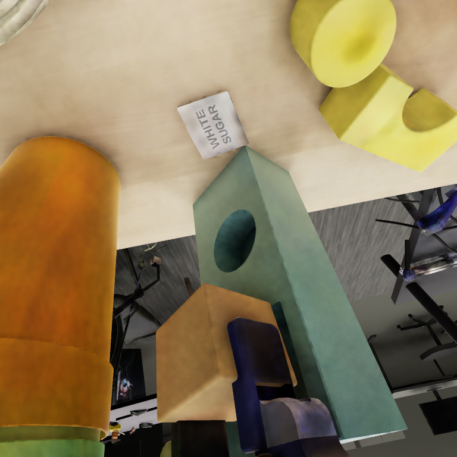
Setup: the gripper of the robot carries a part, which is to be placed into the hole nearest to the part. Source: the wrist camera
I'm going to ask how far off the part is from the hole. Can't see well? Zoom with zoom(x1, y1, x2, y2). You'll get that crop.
zoom(90, 227, 320, 457)
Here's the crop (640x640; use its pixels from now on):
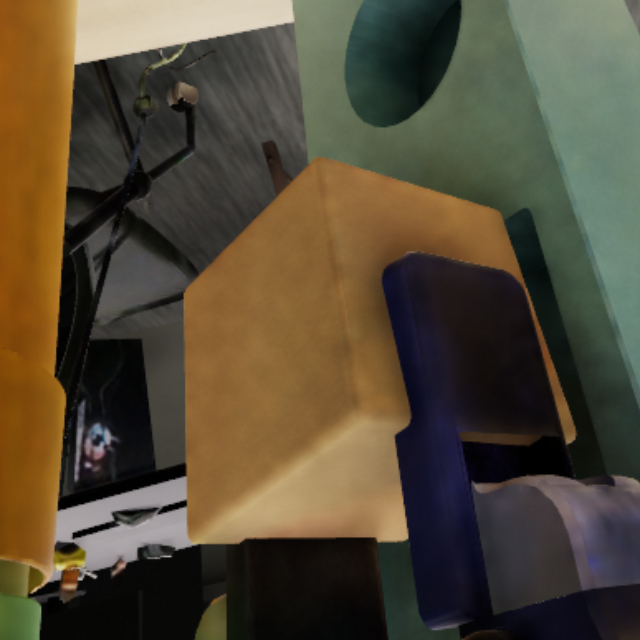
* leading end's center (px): (454, 370)
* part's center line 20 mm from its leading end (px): (353, 355)
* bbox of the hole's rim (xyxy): [373, 204, 610, 551]
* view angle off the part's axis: 46.4 degrees
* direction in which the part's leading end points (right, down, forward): [0.77, 0.35, 0.53]
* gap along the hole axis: 3.0 mm
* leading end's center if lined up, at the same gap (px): (455, 374)
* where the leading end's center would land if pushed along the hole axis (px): (468, 371)

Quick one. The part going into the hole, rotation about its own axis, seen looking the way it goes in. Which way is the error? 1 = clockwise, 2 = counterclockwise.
2

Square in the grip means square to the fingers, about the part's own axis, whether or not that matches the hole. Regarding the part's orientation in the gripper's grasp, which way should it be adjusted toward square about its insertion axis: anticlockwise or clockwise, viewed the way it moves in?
Clockwise

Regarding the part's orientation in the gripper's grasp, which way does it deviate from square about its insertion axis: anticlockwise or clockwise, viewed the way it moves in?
Anticlockwise

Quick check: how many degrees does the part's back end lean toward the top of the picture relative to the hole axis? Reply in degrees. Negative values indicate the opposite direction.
2.6

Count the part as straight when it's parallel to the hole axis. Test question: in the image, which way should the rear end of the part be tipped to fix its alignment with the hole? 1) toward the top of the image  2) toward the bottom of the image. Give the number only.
2

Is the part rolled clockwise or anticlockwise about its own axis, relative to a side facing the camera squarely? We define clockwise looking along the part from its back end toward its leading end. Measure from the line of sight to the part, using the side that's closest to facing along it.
anticlockwise
